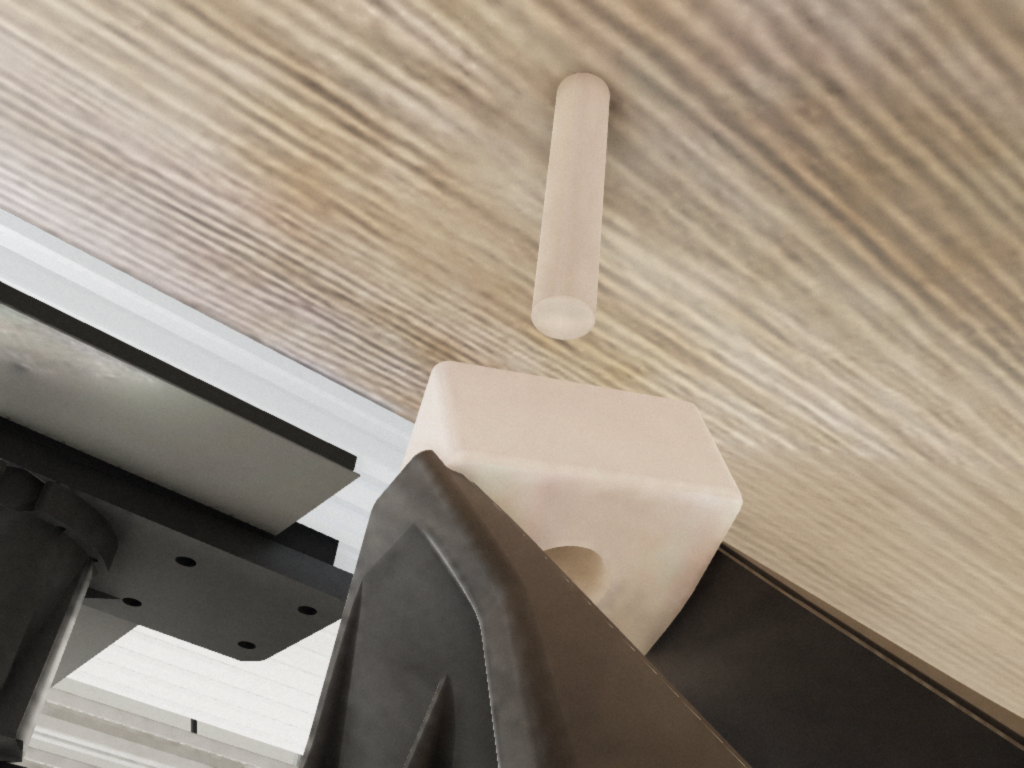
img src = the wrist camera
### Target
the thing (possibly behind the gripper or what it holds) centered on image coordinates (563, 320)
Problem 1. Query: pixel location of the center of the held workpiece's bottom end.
[531, 483]

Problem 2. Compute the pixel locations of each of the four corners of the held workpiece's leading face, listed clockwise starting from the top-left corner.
[435, 356], [701, 403], [608, 587], [368, 560]

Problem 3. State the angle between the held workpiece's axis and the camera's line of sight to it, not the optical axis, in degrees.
43

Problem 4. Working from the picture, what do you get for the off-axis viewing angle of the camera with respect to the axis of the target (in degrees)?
49

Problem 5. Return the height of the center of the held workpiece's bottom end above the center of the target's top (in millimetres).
30.5

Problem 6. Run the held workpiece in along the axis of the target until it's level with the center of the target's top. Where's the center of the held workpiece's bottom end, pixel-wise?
[552, 284]

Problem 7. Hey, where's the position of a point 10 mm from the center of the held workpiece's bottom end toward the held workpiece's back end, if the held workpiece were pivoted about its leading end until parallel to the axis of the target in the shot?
[522, 564]

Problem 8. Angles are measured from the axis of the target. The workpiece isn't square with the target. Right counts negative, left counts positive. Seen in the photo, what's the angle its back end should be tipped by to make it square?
14°

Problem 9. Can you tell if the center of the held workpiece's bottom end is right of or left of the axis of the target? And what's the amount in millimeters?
1.9 mm left

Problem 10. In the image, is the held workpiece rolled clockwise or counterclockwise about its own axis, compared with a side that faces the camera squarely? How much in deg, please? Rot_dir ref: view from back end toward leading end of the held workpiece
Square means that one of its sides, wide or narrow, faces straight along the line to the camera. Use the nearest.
30 deg clockwise

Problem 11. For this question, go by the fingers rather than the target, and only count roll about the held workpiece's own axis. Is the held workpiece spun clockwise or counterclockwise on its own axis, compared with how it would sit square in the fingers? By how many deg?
10 deg counterclockwise

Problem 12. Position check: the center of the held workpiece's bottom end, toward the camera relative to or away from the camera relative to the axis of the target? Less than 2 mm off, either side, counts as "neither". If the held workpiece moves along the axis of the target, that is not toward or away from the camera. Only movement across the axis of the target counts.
Toward

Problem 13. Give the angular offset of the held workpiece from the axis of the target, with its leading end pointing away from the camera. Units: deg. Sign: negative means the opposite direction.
17
